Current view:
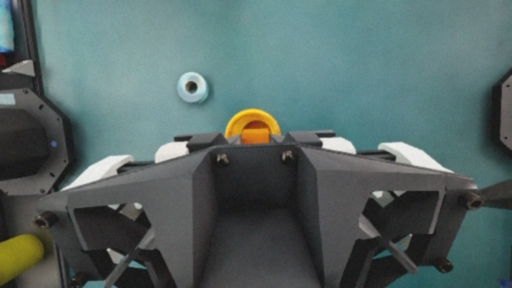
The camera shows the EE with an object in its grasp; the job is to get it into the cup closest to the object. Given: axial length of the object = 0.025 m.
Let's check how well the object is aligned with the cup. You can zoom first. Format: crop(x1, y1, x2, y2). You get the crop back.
crop(200, 80, 310, 190)
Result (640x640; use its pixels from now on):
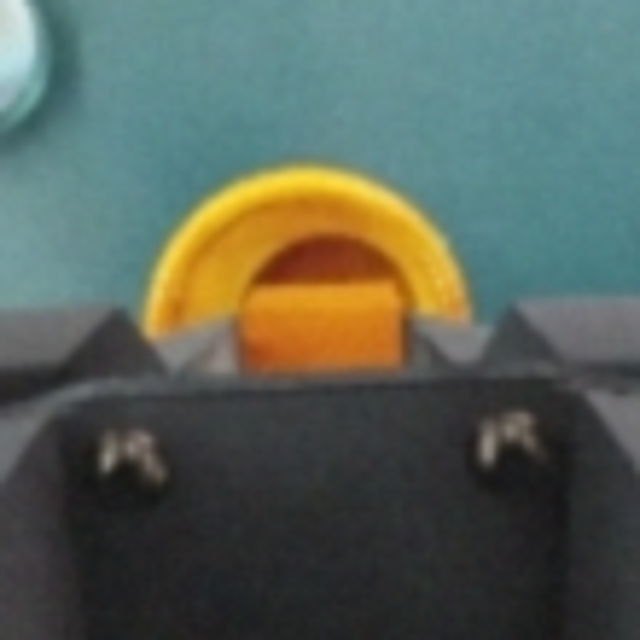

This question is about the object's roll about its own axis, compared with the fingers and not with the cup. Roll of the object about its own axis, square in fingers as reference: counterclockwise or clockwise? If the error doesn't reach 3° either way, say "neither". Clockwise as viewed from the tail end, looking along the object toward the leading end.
neither

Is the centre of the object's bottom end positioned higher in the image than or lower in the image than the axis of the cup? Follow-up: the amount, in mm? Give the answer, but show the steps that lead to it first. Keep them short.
Leading end at (325, 353), cup at (304, 337)
Gap along the axis ≈ 3.6 mm
Pushed straight in, it lands at (327, 352)
Its miss has a component of 15.6 px down in the image
Scale that way ≈ 5.52 px/mm
Offset = 15.6 / 5.52 = 2.8 mm
So: 2.8 mm lower

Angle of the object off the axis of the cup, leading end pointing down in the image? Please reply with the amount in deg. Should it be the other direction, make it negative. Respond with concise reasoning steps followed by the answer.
Leading end at (325, 353)
10 mm back along its center line: (325, 365)
If it were straight, that would be at (321, 356)
The difference has a component of 8.6 px down in the image
At about 5.96 px/mm, that's 8.6 / 5.96 = 1.4 mm
Its tail end leans asin(1.4 / 10) = 8° that way, so its leading end points up in the image
So: -8

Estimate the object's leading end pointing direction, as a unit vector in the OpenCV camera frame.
[0.02, -0.21, 0.98]
